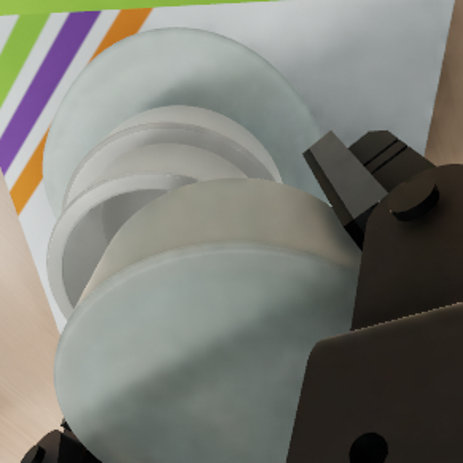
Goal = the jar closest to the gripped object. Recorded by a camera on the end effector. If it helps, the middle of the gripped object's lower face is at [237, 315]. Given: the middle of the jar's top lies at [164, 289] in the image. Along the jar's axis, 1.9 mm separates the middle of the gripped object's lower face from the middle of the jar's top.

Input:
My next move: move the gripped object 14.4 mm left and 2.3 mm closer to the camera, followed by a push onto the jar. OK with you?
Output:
Yes. It's already straight, so go ahead.
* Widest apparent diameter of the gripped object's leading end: 283 px
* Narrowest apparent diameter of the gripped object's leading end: 232 px
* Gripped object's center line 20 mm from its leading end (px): [237, 392]
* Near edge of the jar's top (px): [175, 172]
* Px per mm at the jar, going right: 5.4
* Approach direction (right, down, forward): [0.01, -0.57, 0.82]
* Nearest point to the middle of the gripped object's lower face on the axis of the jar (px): [163, 294]
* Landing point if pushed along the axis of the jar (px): [237, 310]
